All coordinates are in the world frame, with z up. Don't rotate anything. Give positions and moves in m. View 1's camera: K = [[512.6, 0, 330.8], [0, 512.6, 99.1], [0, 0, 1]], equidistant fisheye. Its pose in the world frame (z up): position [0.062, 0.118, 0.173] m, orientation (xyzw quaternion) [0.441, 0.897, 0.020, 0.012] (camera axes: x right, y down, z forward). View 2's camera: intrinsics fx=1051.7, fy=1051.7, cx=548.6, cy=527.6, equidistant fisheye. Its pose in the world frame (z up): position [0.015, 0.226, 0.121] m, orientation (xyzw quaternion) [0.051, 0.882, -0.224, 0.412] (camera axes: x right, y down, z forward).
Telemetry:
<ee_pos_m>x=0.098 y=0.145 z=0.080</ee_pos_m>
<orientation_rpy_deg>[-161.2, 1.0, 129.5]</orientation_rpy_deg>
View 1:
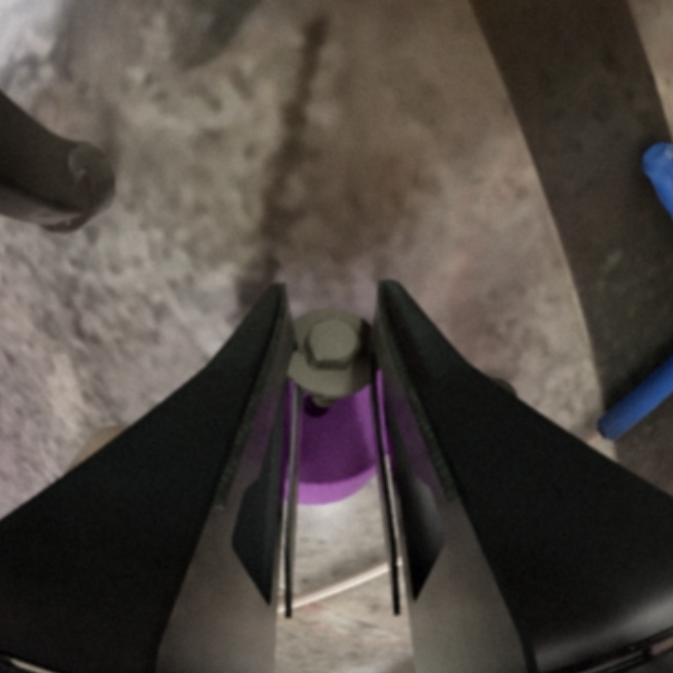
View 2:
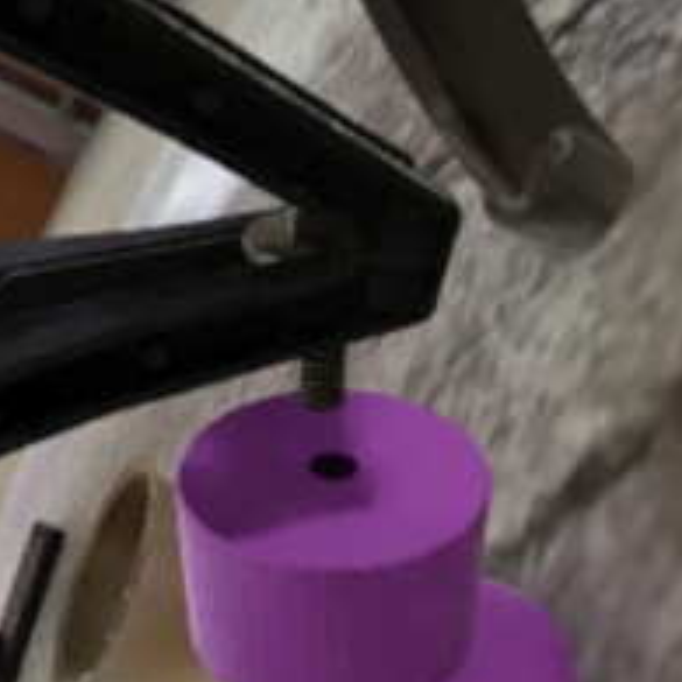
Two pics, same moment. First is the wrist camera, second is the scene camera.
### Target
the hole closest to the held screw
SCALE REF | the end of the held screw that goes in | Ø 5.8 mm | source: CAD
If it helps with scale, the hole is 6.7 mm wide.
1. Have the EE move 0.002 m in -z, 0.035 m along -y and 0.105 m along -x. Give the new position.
x=-0.007 y=0.110 z=0.078

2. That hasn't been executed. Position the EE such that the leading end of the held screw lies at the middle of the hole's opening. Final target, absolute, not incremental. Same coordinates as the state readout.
x=0.105 y=0.148 z=0.073
